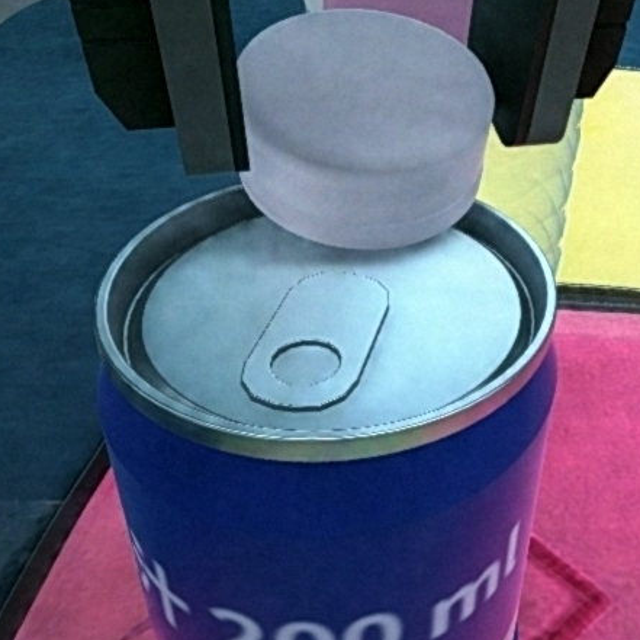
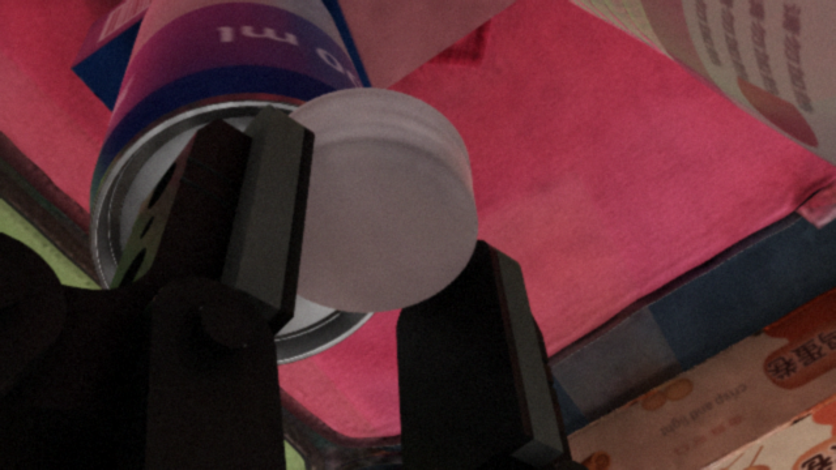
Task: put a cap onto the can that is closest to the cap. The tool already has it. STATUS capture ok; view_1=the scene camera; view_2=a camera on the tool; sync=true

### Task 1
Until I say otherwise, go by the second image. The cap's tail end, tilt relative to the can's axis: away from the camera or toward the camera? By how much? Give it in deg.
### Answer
Away, 10 deg
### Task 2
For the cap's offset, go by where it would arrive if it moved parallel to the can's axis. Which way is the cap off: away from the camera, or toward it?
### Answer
toward
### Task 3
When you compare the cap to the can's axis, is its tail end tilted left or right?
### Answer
Left
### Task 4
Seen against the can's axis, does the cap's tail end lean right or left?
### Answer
Left
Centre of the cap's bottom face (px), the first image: (364, 163)
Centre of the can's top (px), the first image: (342, 291)
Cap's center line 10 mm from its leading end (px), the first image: (367, 105)
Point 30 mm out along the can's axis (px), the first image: (338, 47)
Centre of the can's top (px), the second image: (255, 239)
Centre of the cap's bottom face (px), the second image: (367, 176)
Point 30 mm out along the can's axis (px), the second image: (263, 350)
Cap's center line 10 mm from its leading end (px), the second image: (367, 218)
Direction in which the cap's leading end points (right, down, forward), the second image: [-0.05, -0.66, 0.75]
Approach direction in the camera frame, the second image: [-0.21, -0.50, 0.84]
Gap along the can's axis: 5.7 mm
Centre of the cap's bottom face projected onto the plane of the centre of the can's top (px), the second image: (361, 161)
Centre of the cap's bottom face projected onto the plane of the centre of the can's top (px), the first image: (364, 198)
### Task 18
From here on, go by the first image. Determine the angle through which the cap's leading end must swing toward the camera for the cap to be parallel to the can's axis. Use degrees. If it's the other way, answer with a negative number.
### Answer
14
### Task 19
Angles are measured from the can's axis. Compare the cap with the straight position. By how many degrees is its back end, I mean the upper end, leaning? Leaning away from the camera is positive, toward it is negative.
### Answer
-14°
